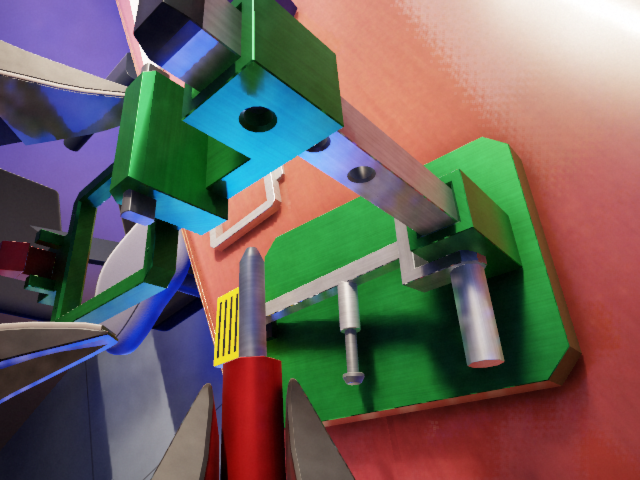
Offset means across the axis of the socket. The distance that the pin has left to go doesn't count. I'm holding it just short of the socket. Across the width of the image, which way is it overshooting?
To the left.
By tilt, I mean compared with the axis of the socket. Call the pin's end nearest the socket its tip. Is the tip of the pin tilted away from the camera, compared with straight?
Yes
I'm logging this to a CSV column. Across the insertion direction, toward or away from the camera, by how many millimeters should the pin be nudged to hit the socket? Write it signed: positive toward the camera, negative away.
23
